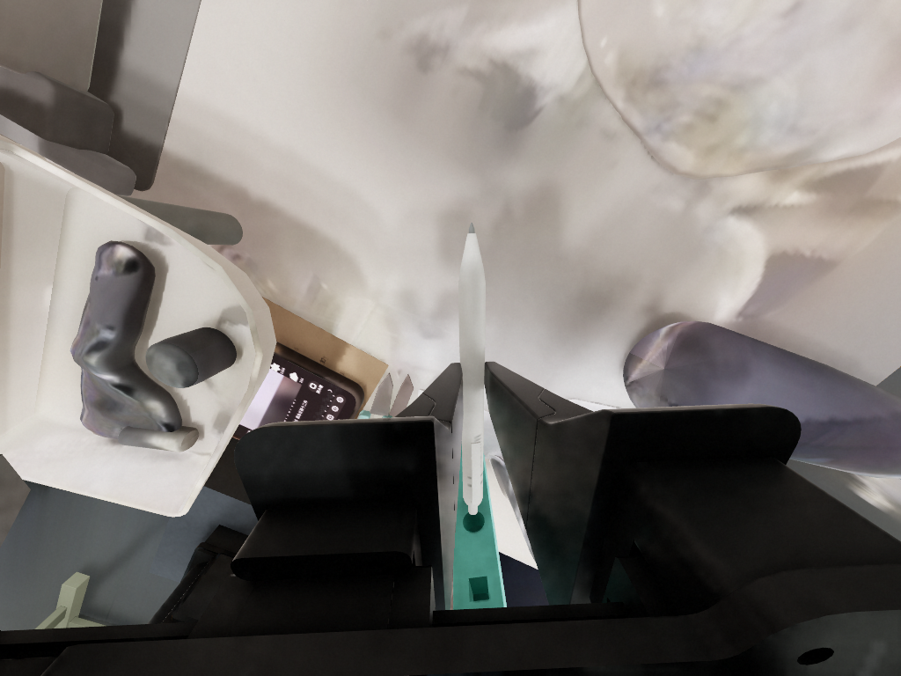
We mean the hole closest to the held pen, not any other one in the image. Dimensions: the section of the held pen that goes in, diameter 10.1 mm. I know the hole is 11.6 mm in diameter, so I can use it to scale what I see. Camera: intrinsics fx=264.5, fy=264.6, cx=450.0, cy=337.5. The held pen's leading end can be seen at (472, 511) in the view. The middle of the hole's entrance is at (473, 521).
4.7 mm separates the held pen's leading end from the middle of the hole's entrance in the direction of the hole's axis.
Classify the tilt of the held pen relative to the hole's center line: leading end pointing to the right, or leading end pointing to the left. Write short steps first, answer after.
Leading end at (472, 511)
50 mm back along its center line: (472, 434)
If it were straight, that would be at (454, 434)
The difference has a component of 17.6 px to the right
At about 2.13 px/mm, that's 17.6 / 2.13 = 8.3 mm
Its rear end leans asin(8.3 / 50) = 10° that way, so its leading end points to the left
Answer: Left

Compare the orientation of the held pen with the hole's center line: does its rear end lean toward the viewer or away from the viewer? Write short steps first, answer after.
If it were straight, the held pen would be seen about 39° from end-on
It's seen about 37° from end-on
Its rear end leans 39 - 37 = 2° toward the viewer, so its leading end points away from the viewer
Answer: Toward

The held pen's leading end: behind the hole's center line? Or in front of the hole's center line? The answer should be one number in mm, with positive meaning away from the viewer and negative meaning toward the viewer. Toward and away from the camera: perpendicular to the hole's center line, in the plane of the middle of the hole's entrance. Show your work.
Leading end at (472, 511), hole at (473, 521)
Gap along the axis ≈ 4.7 mm
Pushed straight in, it lands at (474, 517)
Its miss has a component of 3.0 px away from the viewer
Scale that way ≈ 1.81 px/mm
Offset = 3.0 / 1.81 = 1.7 mm
Answer: 1.7
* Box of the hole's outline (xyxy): [462, 510, 484, 532]
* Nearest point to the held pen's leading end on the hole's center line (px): (472, 514)
